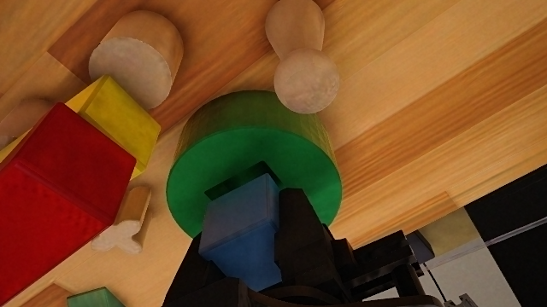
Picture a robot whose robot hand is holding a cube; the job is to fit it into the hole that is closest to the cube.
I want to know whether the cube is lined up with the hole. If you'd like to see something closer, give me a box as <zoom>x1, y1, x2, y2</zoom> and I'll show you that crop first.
<zoom>160, 50, 400, 290</zoom>
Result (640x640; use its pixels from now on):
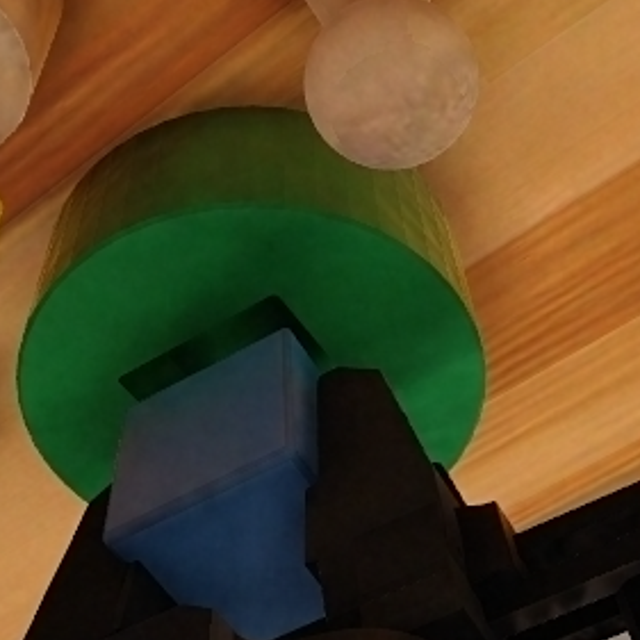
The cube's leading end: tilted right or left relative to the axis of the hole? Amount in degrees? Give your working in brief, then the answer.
Leading end at (257, 436)
20 mm back along its center line: (257, 527)
If it were straight, that would be at (257, 538)
The difference has a component of 0.5 px right
At about 7.27 px/mm, that's 0.5 / 7.27 = 0.1 mm
Its tail end leans asin(0.1 / 20) = 0° that way
Answer: 0°
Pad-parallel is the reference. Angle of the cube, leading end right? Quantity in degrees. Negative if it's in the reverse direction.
0
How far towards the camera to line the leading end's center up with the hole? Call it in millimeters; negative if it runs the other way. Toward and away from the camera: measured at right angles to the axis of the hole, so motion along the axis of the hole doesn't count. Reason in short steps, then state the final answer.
Leading end at (257, 436), hole at (253, 401)
Gap along the axis ≈ 14.2 mm
Pushed straight in, it lands at (258, 375)
Its miss has a component of 26.6 px closer to the camera
Scale that way ≈ 4.55 px/mm
Offset = 26.6 / 4.55 = 5.8 mm
Answer: -5.8
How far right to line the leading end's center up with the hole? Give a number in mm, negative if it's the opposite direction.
-0.8
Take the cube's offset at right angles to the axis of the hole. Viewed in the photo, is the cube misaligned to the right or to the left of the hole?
Right
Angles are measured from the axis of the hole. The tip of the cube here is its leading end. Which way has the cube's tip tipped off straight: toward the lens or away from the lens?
Away from the lens, by 6°.
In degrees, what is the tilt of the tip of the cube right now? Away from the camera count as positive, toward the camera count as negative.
+6°
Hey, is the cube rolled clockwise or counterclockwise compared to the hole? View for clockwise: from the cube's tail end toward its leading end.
Clockwise
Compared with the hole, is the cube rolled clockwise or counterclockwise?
Clockwise
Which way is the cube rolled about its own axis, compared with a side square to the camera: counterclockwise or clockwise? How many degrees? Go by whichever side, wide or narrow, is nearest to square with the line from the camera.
31° counterclockwise
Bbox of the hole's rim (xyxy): [115, 292, 385, 496]
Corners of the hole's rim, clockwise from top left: (115, 379), (275, 292), (385, 423), (233, 496)
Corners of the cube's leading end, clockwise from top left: (122, 407), (287, 322), (387, 464), (232, 537)
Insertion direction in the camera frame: [-0.03, -0.59, 0.81]
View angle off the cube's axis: 38°
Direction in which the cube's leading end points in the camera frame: [-0.04, -0.50, 0.87]
